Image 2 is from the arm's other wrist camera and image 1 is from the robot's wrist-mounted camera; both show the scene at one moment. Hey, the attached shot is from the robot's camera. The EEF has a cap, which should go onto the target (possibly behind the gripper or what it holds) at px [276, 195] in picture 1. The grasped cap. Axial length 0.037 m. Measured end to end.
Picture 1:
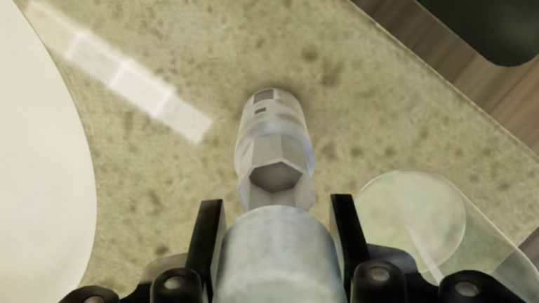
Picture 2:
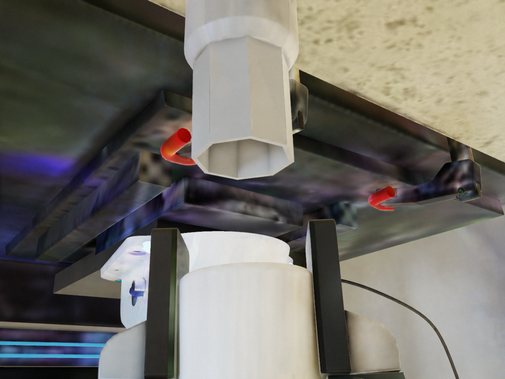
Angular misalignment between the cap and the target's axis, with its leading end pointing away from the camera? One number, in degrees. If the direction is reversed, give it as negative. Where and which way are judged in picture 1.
-1

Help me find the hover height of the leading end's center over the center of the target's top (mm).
35 mm

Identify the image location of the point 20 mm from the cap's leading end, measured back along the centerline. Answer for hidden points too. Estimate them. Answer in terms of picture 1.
x=277, y=292

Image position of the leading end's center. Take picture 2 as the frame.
x=246, y=276

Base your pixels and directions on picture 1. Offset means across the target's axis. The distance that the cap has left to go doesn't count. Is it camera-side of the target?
No.

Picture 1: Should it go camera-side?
Yes.

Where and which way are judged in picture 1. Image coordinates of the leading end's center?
x=277, y=252

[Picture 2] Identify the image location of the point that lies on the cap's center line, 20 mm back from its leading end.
x=250, y=357

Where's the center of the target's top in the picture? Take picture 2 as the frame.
x=243, y=160

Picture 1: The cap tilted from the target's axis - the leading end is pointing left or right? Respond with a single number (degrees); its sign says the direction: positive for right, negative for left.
1

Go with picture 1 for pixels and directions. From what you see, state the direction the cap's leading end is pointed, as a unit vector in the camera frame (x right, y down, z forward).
[0.02, -0.34, 0.94]

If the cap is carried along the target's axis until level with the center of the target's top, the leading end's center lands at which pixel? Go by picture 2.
x=243, y=154

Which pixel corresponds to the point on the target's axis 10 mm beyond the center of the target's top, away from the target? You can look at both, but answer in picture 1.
x=276, y=206

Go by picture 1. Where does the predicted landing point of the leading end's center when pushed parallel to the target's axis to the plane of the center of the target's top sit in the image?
x=276, y=204

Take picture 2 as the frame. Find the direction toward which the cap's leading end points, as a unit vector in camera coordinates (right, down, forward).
[-0.05, -0.92, 0.38]
